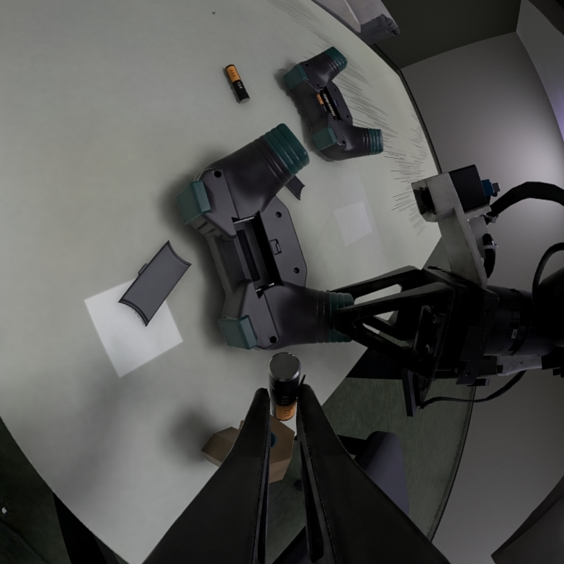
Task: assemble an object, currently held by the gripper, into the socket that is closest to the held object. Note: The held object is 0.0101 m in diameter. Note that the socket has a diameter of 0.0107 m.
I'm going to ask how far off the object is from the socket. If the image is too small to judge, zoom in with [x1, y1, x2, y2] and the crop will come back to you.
[220, 310, 380, 470]
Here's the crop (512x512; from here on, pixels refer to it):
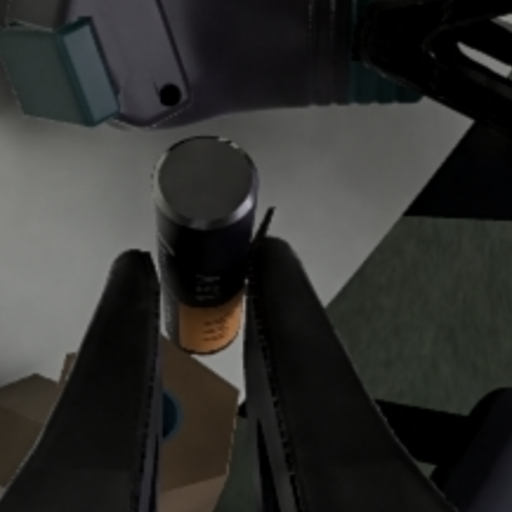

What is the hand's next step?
Tilt the object's rear end 4.6° right and 17.6° away from the camera, pivoting on its leading end. Shift the object 5.2 mm left and 1.4 mm away from the camera. Then guide it straight in.

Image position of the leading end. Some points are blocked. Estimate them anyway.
(202, 324)

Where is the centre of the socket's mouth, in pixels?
(144, 413)

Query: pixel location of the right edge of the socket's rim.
(177, 421)

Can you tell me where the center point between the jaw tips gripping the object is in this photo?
(202, 276)

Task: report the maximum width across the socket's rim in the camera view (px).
67 px

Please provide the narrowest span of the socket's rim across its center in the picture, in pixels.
55 px

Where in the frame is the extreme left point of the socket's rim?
(111, 405)

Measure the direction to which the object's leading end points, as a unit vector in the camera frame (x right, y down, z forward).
[0.00, 0.69, 0.72]

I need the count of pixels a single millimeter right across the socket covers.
6.3

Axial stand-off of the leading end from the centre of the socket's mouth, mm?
31.0 mm

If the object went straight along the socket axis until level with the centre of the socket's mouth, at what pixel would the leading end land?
(174, 428)
